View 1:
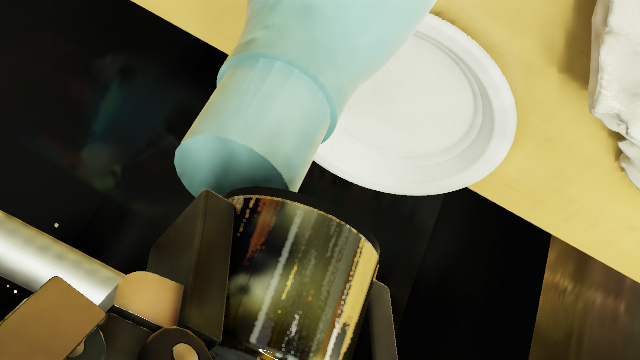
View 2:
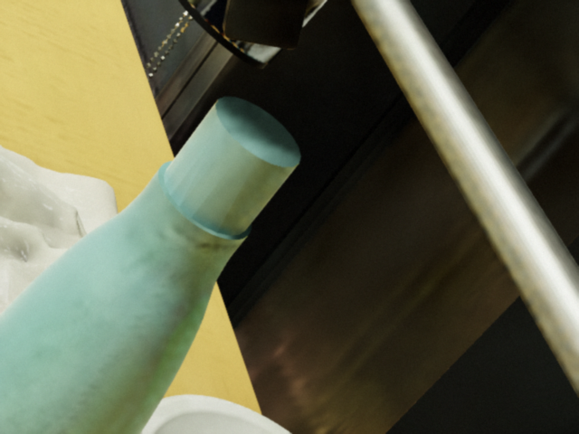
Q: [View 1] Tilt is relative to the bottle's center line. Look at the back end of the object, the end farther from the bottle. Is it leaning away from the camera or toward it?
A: Away
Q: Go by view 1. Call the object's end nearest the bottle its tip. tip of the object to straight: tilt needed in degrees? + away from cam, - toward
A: +9.5°
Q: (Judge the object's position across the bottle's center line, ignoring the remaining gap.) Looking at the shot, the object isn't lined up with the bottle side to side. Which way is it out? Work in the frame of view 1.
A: Right
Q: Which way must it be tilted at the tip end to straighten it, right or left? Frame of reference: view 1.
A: right
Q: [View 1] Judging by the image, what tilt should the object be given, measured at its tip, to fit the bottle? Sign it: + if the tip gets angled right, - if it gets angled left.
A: 5.0°
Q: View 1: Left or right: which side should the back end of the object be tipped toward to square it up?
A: Left
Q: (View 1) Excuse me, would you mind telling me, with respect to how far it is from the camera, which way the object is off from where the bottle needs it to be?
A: Too near the camera
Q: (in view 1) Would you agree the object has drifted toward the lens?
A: Yes
